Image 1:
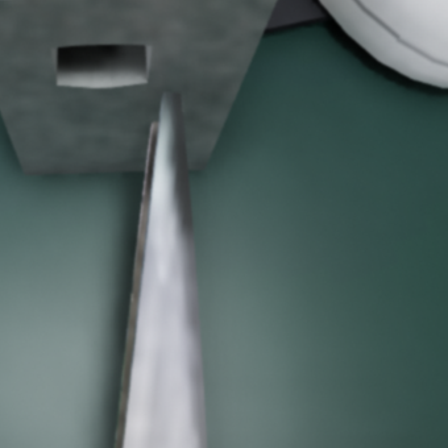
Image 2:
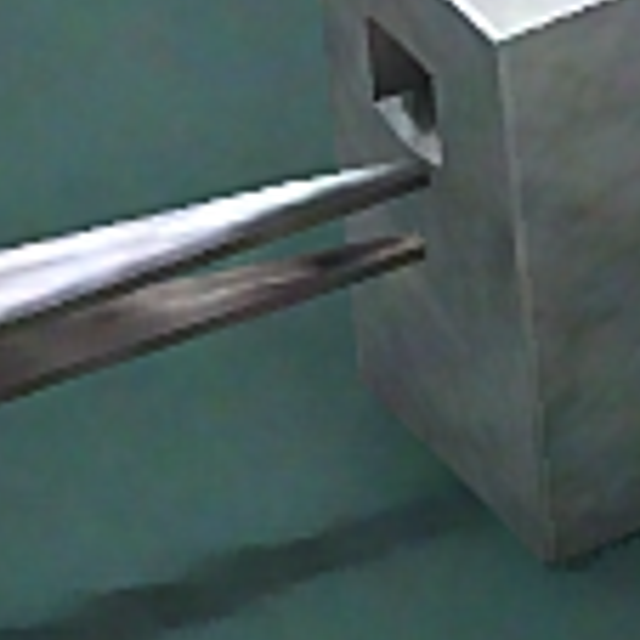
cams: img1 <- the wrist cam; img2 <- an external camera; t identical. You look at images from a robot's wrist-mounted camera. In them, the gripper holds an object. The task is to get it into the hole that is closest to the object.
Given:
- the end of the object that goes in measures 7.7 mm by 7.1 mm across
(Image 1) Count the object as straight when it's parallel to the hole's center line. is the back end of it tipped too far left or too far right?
left
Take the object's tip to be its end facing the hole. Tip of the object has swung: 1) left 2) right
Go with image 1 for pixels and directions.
2
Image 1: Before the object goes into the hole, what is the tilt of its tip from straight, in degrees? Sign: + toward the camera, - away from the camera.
-3.3°
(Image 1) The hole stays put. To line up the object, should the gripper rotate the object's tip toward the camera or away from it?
Rotate the tip 3.3° toward the camera.
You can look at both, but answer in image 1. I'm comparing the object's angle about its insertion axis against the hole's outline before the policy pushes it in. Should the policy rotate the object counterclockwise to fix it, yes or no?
Yes.
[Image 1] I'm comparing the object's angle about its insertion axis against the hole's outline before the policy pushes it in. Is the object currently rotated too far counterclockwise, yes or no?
No.
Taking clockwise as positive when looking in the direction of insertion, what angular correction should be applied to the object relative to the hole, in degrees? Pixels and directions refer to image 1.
-6.1°
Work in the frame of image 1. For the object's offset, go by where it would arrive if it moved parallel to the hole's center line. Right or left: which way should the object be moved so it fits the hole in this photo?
left
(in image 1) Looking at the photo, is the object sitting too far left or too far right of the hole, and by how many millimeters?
Too far right, 5.7 mm
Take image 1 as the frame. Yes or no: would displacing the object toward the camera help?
Yes
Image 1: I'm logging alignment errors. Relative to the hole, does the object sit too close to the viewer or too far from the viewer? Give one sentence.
It sits too far from the viewer.
